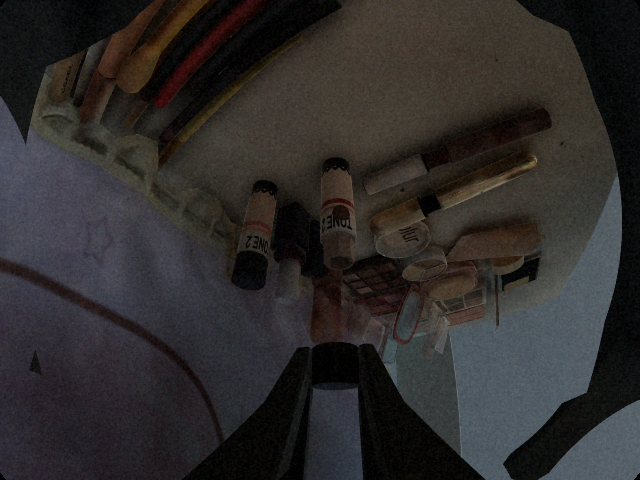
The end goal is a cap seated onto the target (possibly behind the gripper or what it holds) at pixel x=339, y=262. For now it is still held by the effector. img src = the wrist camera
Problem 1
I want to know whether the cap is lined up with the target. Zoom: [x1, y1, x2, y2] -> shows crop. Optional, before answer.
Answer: [220, 210, 440, 430]
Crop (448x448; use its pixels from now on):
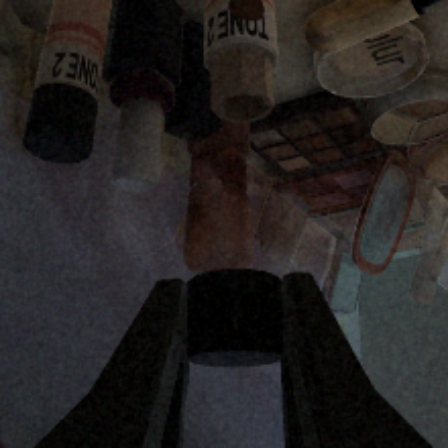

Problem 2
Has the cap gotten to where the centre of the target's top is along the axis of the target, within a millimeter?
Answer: no

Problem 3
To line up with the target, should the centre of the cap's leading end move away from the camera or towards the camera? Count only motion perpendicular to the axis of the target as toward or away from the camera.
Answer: away

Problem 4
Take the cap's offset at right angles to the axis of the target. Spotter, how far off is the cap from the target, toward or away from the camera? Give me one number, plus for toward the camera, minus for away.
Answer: +2.7 mm

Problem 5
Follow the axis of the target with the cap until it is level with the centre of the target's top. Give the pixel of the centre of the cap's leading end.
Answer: (232, 102)

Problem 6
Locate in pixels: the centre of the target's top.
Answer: (242, 107)

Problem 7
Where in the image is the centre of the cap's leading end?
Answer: (234, 283)

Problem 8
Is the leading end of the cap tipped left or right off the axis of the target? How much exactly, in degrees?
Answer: 0 deg

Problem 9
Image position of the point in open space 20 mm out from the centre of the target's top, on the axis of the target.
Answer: (244, 184)

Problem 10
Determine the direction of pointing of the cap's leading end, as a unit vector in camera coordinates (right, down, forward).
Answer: [0.01, -0.75, 0.66]

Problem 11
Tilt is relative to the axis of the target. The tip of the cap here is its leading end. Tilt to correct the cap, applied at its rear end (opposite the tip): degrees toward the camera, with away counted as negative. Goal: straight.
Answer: -6°

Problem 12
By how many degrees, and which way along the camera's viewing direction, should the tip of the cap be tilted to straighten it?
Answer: 6° toward the camera

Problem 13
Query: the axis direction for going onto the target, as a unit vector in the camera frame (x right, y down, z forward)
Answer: [0.01, -0.81, 0.58]

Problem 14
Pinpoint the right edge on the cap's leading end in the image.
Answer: (283, 281)
